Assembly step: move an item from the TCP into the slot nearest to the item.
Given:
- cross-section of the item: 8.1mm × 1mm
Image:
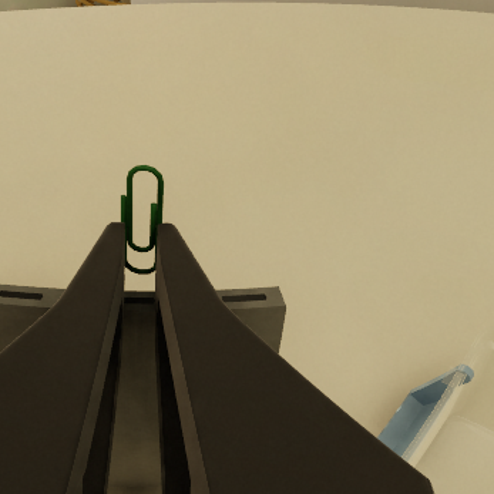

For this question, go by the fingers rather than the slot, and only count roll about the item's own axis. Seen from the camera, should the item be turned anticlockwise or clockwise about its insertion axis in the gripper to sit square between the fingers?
Anticlockwise

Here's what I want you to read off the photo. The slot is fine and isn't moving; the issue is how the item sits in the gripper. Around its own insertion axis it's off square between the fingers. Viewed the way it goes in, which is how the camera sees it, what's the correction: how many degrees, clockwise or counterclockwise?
11 degrees counterclockwise

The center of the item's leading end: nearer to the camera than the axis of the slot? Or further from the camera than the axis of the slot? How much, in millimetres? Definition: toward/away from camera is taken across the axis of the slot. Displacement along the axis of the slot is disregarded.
Further, 6.6 mm

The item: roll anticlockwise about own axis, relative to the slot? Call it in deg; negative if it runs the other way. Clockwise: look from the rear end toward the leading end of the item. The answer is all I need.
-11

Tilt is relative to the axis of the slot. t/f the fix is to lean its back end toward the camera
false

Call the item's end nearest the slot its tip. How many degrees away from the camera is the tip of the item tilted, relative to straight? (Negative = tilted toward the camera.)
15°

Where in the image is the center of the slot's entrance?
(131, 300)

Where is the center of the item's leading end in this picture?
(140, 273)

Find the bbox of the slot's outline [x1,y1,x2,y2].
[108, 297, 155, 303]

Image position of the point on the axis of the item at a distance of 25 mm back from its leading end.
(142, 183)

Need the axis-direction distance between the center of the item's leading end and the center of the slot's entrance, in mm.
2.4 mm

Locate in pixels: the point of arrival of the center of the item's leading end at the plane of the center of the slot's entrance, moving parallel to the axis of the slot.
(140, 283)

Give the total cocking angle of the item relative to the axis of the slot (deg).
15 degrees
